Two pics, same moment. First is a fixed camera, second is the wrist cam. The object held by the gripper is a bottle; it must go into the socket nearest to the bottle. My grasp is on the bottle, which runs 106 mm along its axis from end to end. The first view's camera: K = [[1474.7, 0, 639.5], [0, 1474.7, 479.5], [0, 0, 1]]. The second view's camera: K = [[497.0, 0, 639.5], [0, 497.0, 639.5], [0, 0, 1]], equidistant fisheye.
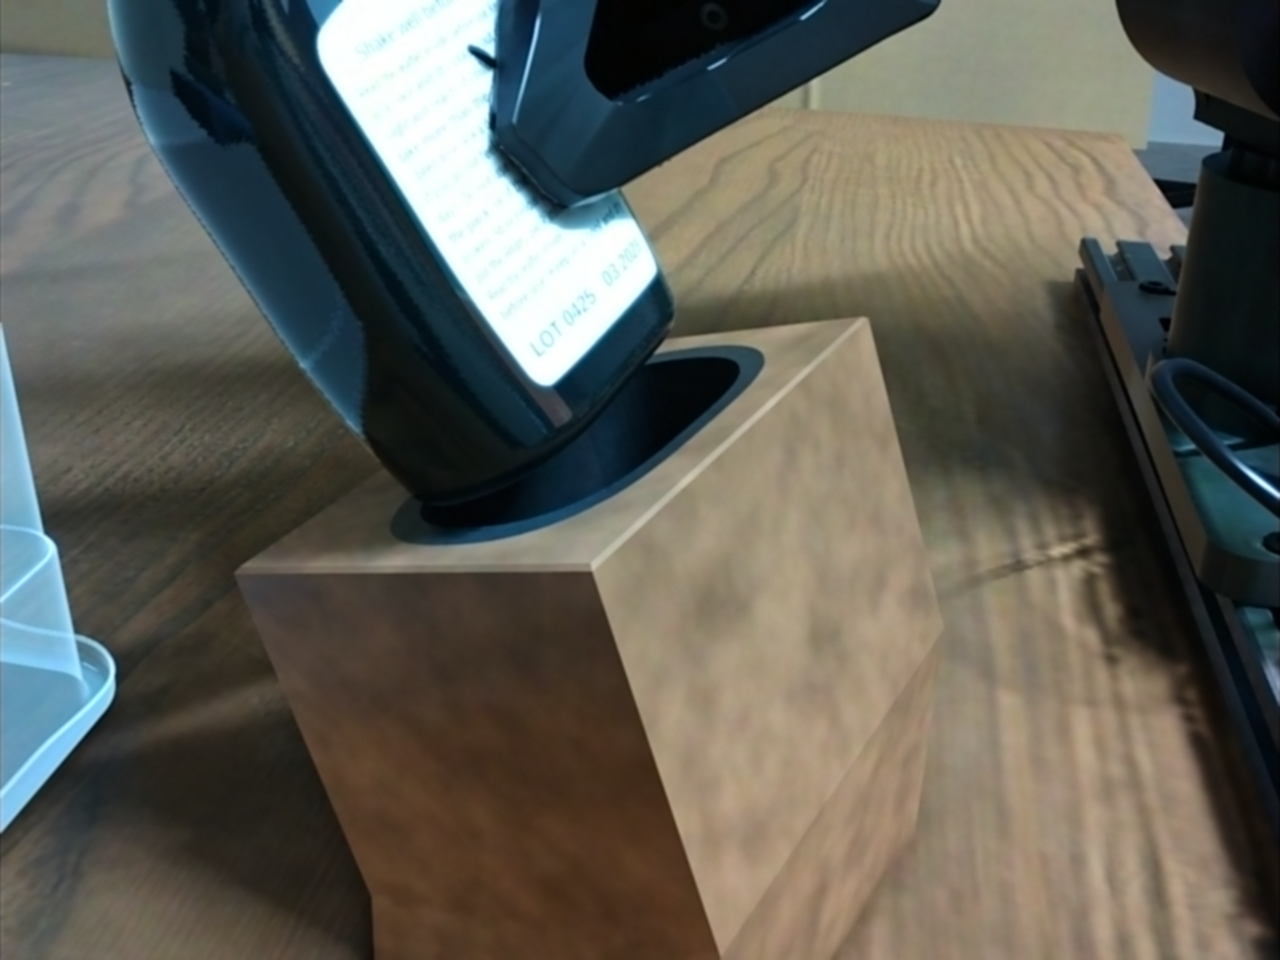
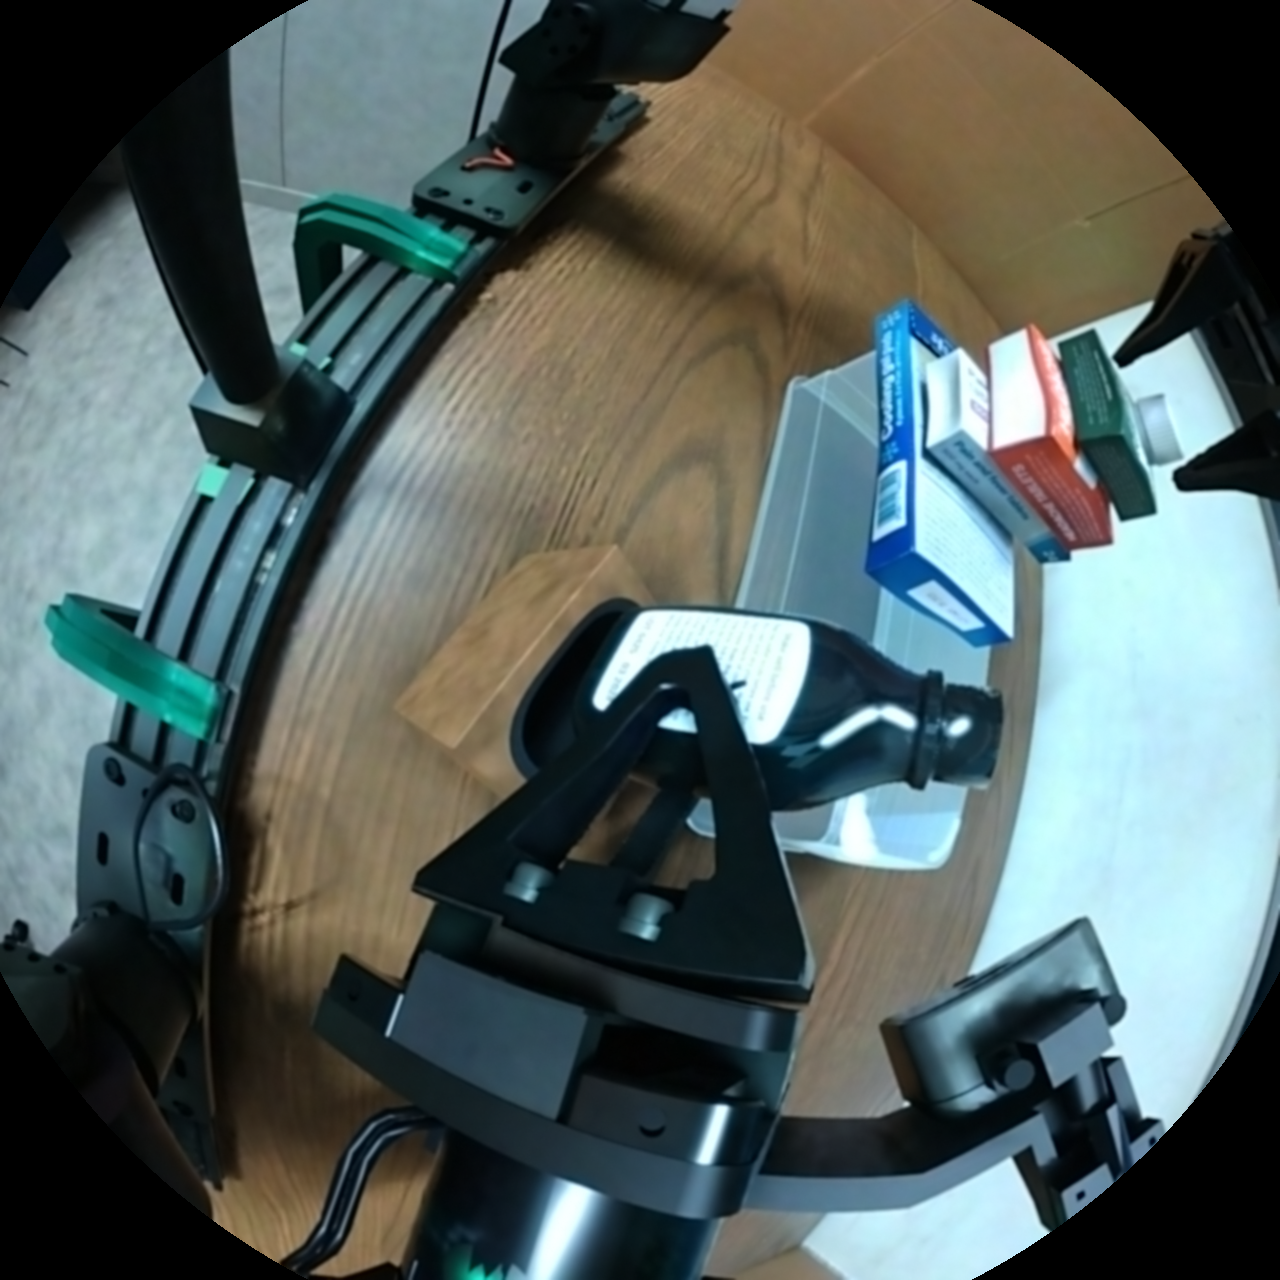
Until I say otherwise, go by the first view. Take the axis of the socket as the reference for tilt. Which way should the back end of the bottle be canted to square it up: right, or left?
It should be canted right.
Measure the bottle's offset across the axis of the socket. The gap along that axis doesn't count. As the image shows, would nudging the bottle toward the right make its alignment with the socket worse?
No
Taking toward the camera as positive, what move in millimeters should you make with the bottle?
-5 mm
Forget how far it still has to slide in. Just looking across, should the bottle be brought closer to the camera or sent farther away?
farther away
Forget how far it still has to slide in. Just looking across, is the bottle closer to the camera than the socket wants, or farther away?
closer
